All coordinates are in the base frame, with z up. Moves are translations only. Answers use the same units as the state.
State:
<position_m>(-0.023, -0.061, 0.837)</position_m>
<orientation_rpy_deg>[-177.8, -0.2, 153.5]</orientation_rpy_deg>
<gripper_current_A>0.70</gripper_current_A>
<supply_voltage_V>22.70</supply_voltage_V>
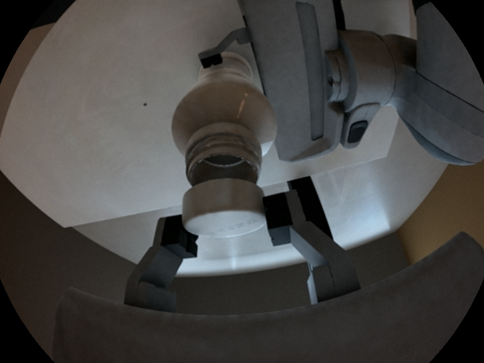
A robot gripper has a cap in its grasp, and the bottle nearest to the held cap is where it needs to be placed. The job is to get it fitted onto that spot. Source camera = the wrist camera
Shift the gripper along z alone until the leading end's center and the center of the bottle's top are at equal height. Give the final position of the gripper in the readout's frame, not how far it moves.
(-0.023, -0.061, 0.831)
